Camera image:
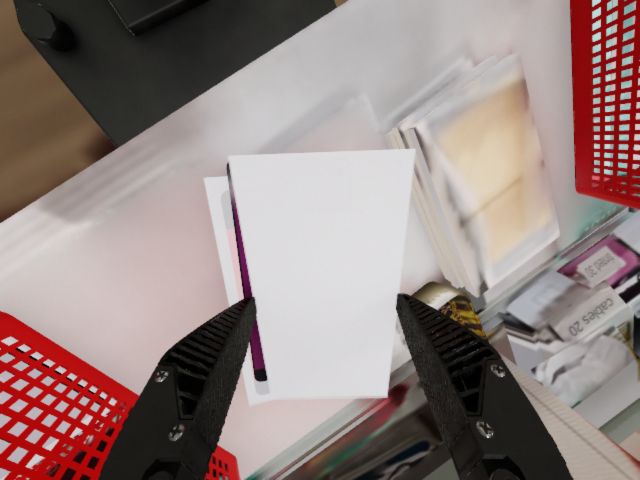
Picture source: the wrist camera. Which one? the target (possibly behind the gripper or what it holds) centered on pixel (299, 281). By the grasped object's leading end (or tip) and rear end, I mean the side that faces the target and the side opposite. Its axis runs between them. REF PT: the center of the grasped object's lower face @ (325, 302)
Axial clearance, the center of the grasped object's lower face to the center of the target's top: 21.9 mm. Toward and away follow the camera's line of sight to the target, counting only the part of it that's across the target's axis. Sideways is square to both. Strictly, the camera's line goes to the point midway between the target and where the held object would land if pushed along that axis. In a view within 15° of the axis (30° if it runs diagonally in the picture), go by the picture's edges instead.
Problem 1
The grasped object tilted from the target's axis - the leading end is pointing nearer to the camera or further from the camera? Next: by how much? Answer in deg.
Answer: 0°
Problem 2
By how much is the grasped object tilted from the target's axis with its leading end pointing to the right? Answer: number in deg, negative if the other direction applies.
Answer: 16
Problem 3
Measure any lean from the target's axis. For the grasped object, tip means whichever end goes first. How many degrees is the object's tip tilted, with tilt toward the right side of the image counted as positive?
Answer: 16°
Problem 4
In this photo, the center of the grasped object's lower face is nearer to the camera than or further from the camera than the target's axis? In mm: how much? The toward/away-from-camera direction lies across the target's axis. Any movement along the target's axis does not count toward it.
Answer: Further, 9.7 mm
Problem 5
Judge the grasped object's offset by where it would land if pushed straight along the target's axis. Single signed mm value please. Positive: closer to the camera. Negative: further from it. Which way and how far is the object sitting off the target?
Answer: -9.7
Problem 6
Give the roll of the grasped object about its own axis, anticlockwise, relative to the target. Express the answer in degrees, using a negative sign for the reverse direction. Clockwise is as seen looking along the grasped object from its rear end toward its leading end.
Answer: 2
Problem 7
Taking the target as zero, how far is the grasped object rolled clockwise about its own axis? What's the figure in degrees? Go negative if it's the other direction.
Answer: -2
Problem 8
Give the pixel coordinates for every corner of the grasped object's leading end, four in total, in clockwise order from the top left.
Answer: (228, 155), (414, 148), (386, 395), (271, 397)
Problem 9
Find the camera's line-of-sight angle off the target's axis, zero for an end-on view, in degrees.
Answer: 28°
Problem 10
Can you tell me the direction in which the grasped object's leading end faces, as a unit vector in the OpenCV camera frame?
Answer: [0.01, -0.39, 0.92]
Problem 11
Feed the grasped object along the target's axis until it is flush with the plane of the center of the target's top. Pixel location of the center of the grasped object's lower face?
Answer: (317, 286)
